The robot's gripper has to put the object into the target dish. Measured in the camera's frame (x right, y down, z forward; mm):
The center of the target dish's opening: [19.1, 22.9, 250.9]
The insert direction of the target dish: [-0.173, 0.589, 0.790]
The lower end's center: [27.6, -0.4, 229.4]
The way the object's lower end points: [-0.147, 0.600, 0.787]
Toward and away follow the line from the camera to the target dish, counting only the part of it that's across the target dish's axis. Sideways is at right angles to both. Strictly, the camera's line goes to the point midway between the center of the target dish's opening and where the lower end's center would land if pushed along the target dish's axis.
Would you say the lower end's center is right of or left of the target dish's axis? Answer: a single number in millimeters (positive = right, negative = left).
0.5
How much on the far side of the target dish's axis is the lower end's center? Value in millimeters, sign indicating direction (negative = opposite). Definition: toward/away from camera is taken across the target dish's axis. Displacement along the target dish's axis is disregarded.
6.5
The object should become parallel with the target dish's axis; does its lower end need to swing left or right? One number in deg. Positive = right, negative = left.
-2
